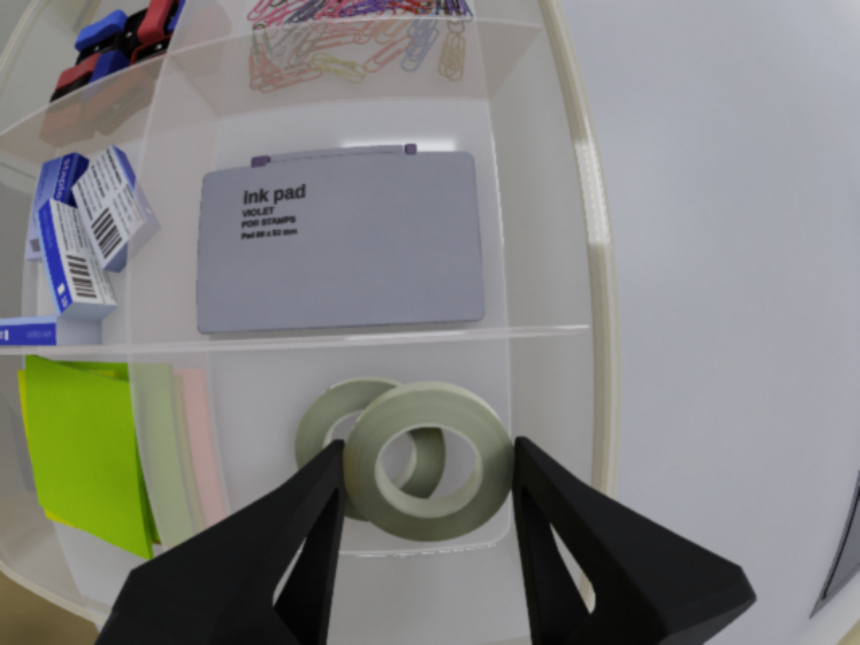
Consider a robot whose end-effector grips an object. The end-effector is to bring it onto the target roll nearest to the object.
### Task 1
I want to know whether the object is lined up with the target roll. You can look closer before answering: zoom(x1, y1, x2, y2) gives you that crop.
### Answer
zoom(230, 235, 640, 645)
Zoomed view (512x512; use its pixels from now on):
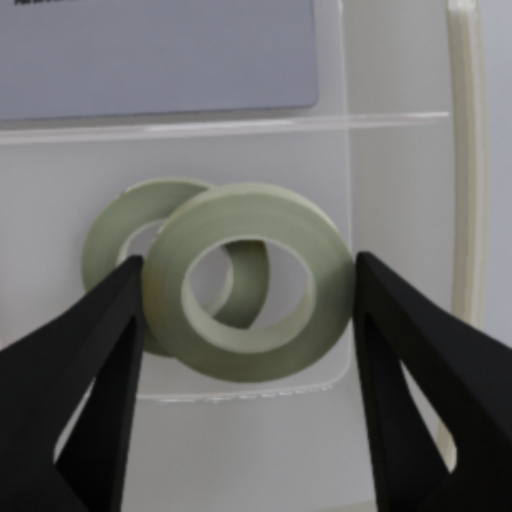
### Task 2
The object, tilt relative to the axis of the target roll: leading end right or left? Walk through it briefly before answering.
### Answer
Leading end at (248, 280)
10 mm back along its center line: (248, 297)
If it were straight, that would be at (251, 293)
The difference has a component of 2.5 px left
At about 4.25 px/mm, that's 2.5 / 4.25 = 0.6 mm
Its tail end leans asin(0.6 / 10) = 3° that way, so its leading end points right
Answer: right
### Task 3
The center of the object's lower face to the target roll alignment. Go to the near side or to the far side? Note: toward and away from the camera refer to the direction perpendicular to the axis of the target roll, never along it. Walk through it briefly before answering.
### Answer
Leading end at (248, 280), target roll at (174, 275)
Gap along the axis ≈ 6.8 mm
Pushed straight on, it lands at (246, 271)
Its miss has a component of 4.9 px to the near side
Scale that way ≈ 3.47 px/mm
Offset = 4.9 / 3.47 = 1.4 mm
Answer: far side
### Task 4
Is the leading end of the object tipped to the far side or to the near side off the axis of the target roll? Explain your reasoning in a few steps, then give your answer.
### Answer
Leading end at (248, 280)
10 mm back along its center line: (248, 297)
If it were straight, that would be at (251, 293)
The difference has a component of 3.4 px to the far side
At about 3.87 px/mm, that's 3.4 / 3.87 = 0.9 mm
Its tail end leans asin(0.9 / 10) = 5° that way, so its leading end points to the near side
Answer: near side
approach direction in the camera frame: [-0.08, 0.02, 1.00]
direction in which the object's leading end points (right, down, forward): [-0.01, -0.07, 1.00]
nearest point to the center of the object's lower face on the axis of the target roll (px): (172, 283)
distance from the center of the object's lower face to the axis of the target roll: 19.5 mm
